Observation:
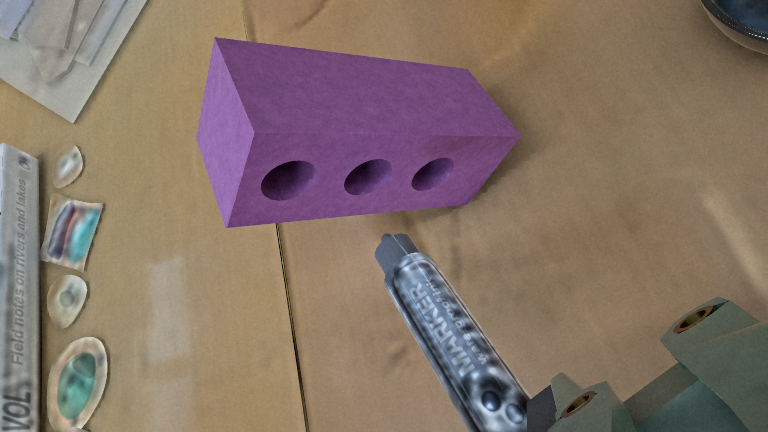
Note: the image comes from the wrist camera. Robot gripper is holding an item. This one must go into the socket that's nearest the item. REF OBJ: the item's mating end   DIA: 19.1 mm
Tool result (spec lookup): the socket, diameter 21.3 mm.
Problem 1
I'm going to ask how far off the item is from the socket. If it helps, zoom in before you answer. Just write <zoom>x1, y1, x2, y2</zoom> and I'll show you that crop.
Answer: <zoom>250, 62, 620, 432</zoom>
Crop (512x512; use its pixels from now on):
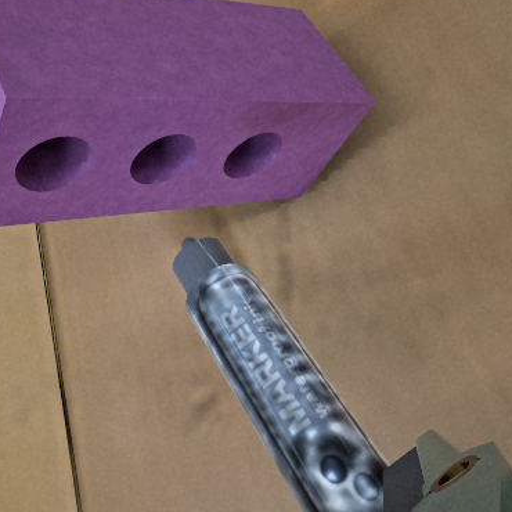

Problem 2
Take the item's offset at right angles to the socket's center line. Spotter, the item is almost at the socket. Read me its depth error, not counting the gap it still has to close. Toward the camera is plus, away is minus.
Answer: +3.3 mm

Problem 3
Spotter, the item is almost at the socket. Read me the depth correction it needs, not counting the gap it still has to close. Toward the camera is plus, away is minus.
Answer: -3.3 mm

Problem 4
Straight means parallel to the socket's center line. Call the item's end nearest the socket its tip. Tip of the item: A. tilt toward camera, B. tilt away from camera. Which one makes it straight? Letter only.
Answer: A

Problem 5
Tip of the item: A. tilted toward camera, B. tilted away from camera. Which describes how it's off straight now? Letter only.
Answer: B

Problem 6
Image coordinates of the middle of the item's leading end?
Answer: (185, 239)

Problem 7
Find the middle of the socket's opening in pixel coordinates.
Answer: (164, 160)

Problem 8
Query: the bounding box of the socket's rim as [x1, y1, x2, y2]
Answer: [130, 134, 196, 184]

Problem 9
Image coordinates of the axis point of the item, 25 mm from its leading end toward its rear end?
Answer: (229, 308)

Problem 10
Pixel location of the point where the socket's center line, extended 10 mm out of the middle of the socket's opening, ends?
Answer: (178, 185)

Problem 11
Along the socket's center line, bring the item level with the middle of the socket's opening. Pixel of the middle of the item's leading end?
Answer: (145, 162)

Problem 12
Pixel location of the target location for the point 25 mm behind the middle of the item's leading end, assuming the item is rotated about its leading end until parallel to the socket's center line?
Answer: (227, 319)
